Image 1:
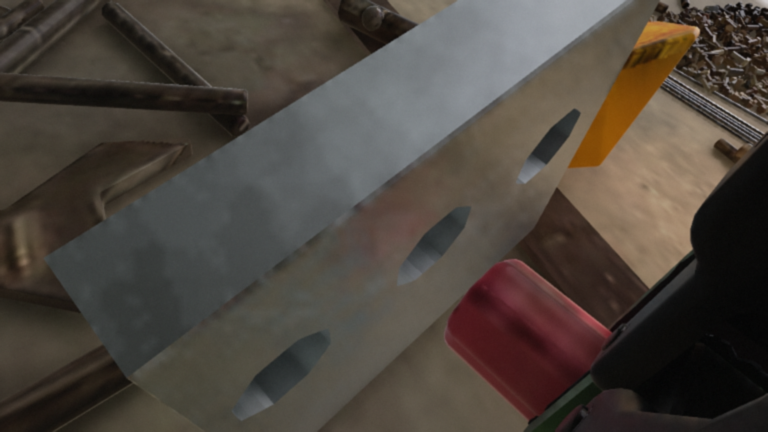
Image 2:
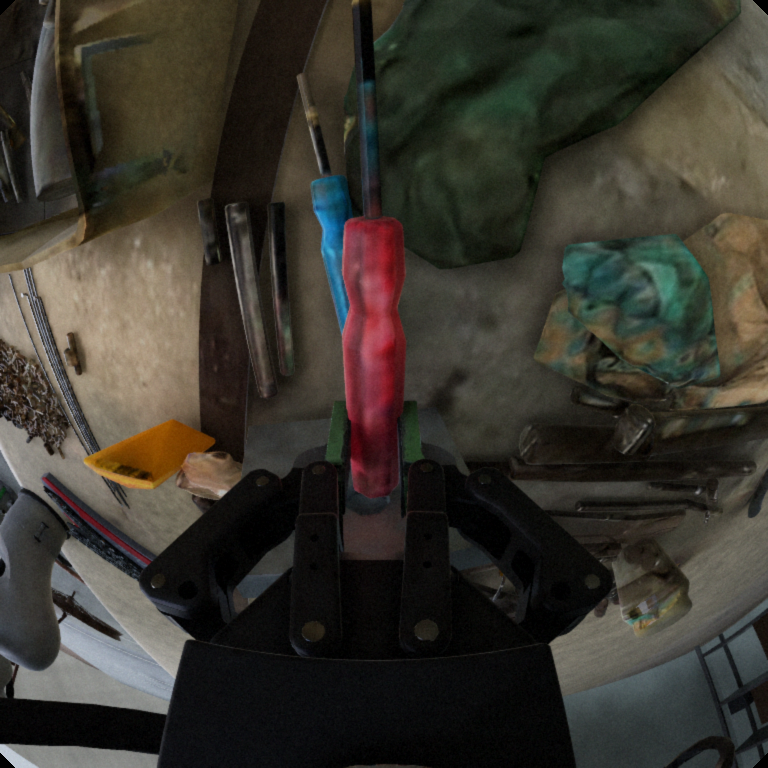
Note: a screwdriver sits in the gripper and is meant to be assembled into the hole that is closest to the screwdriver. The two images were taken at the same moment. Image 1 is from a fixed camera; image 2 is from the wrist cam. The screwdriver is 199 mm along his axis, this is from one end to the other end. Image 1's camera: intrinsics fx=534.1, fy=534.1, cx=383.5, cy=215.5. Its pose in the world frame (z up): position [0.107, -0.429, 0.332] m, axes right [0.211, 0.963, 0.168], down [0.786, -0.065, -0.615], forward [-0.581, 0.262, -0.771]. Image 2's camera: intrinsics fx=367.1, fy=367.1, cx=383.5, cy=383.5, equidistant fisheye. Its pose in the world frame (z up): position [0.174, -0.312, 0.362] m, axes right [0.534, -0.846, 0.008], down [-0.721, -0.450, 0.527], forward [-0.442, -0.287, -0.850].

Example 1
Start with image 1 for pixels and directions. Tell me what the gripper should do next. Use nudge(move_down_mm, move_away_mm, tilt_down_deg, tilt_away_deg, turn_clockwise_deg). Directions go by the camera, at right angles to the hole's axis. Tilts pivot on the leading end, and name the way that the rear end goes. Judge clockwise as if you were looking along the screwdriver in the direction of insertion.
nudge(-2.1, 5.4, 2, 2, 0)
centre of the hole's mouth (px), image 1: (434, 246)
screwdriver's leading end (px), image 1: (474, 295)
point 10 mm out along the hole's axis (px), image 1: (465, 274)
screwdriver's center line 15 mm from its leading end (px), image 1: (530, 342)
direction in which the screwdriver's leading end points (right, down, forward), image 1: [-0.70, -0.59, 0.39]
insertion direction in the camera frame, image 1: [-0.69, -0.63, 0.36]
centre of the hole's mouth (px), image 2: (366, 497)
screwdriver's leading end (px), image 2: (375, 482)
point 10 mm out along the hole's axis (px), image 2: (366, 484)
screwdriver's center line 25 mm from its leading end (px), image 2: (374, 447)
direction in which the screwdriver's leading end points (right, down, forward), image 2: [0.00, 0.82, 0.57]
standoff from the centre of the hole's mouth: 15.3 mm
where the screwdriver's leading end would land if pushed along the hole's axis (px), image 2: (375, 501)
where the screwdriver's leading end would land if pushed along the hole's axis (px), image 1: (423, 248)
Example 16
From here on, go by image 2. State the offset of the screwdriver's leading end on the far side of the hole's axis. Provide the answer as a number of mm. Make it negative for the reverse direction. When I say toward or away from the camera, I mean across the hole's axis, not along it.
-3.4
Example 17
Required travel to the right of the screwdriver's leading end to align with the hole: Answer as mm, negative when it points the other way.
-4.7
